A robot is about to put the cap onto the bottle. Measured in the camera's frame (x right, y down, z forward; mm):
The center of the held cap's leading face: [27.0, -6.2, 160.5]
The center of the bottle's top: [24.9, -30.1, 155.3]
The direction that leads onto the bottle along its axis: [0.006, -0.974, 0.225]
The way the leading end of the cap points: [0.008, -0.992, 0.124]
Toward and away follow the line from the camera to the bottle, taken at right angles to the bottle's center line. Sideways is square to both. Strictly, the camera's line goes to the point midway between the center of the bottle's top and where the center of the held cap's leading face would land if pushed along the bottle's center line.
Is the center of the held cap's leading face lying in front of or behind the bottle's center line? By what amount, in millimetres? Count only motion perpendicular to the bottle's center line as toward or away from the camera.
10.6 mm behind
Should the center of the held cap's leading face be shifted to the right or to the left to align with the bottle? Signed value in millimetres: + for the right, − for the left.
-0.5
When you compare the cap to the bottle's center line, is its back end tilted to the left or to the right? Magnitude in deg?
1° left
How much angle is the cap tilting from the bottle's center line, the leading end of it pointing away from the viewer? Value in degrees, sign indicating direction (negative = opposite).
-6
